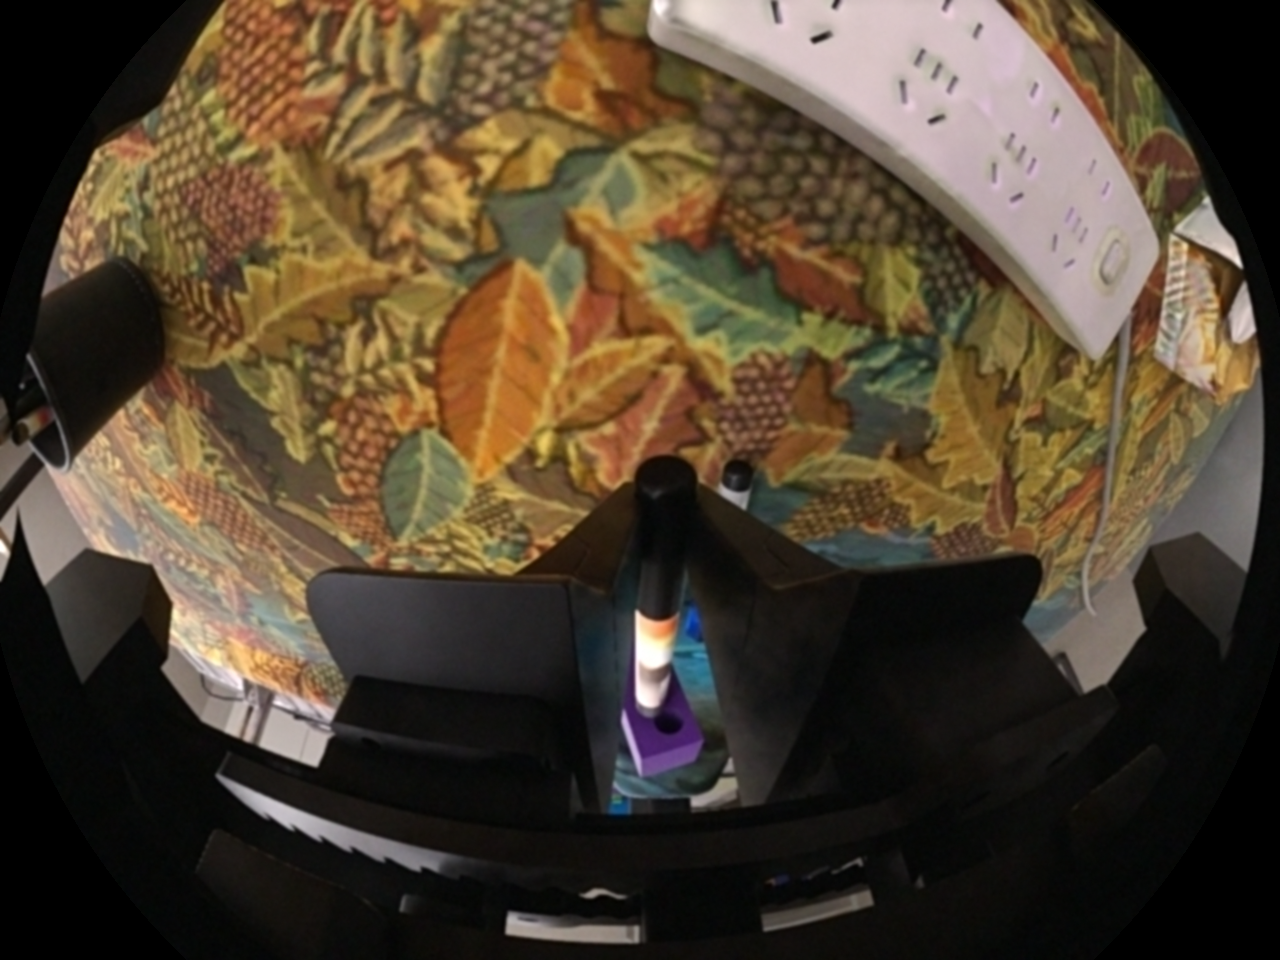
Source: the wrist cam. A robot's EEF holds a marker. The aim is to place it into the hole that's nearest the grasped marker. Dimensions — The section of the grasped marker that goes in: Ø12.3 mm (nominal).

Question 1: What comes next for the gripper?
Move the marker 8.7 mm right and 5.3 mm closer to the camera. Then slide it straight in.
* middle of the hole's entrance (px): (669, 720)
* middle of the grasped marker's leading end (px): (650, 706)
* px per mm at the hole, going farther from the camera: 2.1
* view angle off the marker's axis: 20.1°
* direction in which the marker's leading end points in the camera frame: [-0.01, 0.75, 0.66]
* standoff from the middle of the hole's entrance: 1.9 mm
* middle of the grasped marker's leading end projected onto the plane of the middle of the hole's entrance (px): (650, 707)
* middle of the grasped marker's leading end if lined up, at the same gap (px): (669, 719)
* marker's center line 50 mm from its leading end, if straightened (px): (652, 654)
